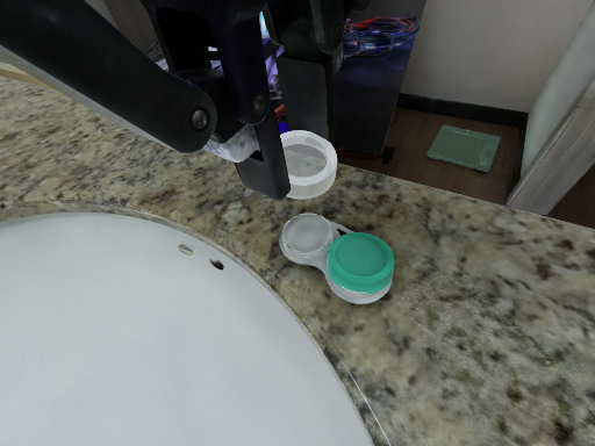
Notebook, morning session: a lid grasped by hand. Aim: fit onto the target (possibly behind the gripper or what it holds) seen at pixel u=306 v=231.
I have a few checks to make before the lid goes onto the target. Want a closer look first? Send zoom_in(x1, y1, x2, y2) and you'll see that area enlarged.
zoom_in(220, 110, 380, 270)
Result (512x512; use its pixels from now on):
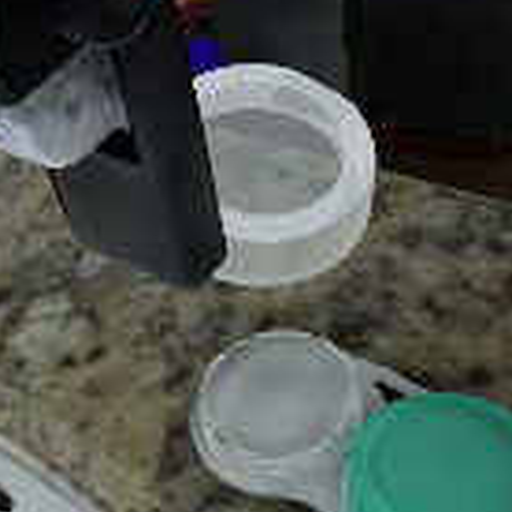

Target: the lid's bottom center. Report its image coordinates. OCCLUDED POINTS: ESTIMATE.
[257, 189]

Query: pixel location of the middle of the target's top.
[278, 391]

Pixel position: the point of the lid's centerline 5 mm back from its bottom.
[259, 165]

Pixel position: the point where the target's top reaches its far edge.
[271, 329]

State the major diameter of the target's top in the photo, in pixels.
163 px

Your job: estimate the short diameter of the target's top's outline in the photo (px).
131 px

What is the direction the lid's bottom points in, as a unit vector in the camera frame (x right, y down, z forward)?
[-0.06, 0.47, 0.88]

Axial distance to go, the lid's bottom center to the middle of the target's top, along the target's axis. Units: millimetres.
37 mm

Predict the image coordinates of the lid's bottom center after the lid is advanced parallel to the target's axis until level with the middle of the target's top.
[277, 358]

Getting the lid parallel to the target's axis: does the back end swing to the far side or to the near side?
Far side

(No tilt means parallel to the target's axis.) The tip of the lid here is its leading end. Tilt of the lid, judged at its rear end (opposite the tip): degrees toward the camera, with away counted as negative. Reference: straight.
12°

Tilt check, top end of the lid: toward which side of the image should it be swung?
Left

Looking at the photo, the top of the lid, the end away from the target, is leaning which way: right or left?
right

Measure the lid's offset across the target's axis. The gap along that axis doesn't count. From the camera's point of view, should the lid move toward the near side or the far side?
Toward the near side.
